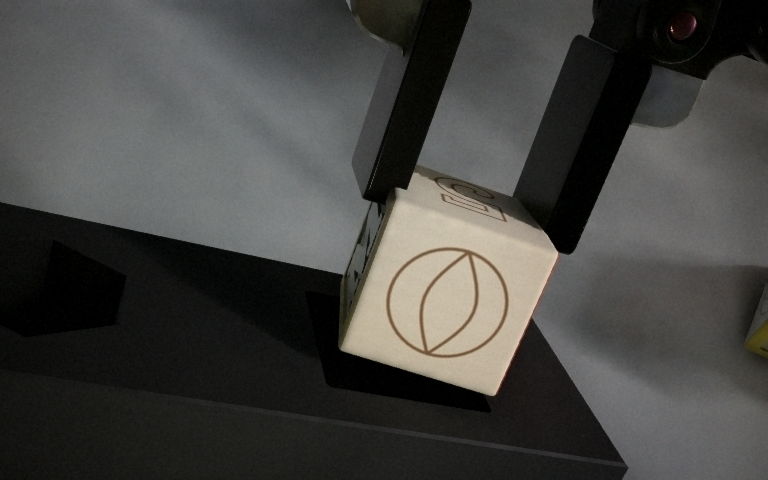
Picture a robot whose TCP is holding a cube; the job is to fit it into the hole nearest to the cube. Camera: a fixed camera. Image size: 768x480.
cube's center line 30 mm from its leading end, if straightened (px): (469, 204)
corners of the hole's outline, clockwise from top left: (304, 290), (447, 318), (492, 413), (326, 386)
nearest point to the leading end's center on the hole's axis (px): (399, 335)
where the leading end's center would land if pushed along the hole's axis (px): (406, 351)

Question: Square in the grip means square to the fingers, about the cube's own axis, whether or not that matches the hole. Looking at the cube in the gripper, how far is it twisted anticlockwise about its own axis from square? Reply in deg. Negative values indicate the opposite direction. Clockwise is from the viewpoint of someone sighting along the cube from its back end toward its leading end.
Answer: -6

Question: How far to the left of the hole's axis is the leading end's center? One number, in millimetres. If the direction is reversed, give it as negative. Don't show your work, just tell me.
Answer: -2.5

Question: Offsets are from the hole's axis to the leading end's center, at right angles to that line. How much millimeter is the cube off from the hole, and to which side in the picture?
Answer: 2.5 mm to the right

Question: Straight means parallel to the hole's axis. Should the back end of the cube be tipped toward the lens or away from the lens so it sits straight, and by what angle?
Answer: Toward the lens, 4°

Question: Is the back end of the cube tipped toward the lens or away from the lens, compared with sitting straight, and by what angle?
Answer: Away from the lens, 4°

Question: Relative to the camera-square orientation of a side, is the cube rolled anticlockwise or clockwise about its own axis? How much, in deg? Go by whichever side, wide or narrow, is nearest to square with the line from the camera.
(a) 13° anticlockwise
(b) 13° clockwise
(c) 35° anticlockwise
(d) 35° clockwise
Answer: a
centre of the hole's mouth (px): (393, 348)

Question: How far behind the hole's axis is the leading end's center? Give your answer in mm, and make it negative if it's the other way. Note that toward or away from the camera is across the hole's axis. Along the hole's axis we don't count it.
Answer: 1.1

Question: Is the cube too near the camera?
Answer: No
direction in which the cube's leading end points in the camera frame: [-0.34, 0.89, 0.32]
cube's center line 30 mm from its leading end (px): (468, 200)

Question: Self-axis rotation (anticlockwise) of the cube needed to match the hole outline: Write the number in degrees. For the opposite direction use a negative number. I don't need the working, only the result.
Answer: 12

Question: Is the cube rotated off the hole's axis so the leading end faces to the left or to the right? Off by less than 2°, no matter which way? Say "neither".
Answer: neither
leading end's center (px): (412, 338)
